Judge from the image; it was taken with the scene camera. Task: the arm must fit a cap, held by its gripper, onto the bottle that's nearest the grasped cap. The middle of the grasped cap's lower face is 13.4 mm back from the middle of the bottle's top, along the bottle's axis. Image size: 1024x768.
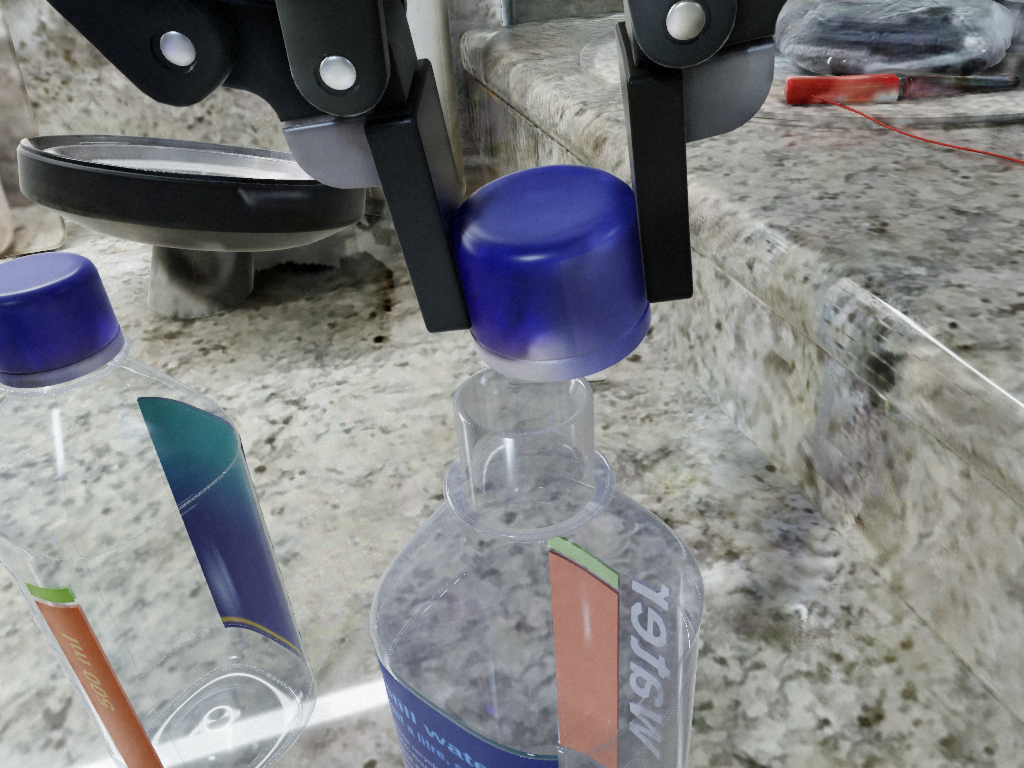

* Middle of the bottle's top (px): [522, 396]
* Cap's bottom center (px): [560, 323]
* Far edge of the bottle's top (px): [522, 359]
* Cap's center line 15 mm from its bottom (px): [547, 249]
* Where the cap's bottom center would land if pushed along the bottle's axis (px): [563, 388]

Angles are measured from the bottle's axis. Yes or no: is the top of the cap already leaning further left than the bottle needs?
yes

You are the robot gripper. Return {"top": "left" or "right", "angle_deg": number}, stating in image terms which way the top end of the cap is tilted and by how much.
{"top": "left", "angle_deg": 6.3}

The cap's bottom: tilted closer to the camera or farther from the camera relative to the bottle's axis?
Farther

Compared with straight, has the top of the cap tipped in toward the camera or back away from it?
It has tipped 7.8 degrees in toward the camera.

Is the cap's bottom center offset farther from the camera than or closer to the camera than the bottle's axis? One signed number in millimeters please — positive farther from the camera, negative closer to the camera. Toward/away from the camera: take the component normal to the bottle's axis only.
2

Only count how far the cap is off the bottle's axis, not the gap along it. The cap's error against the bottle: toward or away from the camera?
Away
